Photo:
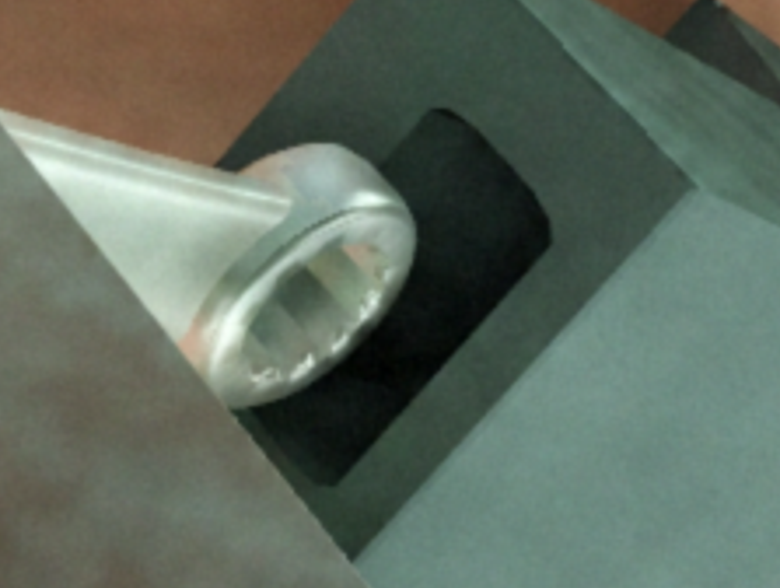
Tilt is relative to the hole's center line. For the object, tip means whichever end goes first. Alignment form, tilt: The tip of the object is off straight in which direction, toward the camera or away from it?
The tip is off straight by 4.6° away from the camera.

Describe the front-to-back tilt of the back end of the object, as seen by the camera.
Leaning toward the camera

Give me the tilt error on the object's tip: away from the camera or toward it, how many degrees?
Away from the camera, 4.6°

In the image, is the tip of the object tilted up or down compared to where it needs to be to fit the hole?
up

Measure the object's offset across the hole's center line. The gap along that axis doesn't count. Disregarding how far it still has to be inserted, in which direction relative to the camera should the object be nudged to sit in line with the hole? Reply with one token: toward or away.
toward

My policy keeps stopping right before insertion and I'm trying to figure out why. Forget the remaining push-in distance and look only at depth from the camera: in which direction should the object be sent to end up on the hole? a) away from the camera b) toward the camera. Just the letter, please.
b

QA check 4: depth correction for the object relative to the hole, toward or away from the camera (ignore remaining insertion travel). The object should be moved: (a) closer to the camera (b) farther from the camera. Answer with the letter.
a
